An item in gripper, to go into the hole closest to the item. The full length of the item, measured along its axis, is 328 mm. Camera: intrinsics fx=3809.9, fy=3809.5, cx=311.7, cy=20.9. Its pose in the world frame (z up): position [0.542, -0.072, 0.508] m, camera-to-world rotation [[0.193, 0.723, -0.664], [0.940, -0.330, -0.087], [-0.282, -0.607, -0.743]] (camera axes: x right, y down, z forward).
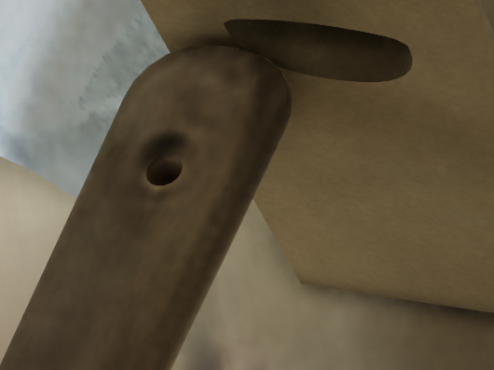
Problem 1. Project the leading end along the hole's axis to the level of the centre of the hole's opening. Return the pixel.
x=239, y=53
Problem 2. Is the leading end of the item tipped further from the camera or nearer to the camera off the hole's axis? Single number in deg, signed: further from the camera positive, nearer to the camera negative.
1
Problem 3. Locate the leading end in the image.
x=234, y=64
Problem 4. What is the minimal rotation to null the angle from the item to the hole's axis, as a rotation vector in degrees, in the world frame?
[0, 1, 0]
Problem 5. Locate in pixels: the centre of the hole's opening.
x=323, y=51
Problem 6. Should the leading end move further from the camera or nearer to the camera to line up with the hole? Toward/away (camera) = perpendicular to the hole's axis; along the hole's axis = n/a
Nearer
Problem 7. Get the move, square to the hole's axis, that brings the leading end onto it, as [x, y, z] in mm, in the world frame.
[8.7, 13.2, 3.8]
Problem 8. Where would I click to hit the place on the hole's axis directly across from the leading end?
x=318, y=63
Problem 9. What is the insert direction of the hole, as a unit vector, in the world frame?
[-0.83, 0.55, 0.00]
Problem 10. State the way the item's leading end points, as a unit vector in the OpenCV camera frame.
[0.36, -0.78, 0.52]
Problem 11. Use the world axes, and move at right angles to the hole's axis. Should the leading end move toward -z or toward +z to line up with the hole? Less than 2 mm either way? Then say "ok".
+z
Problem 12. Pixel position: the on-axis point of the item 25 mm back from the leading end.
x=173, y=193
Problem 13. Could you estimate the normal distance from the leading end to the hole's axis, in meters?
0.016
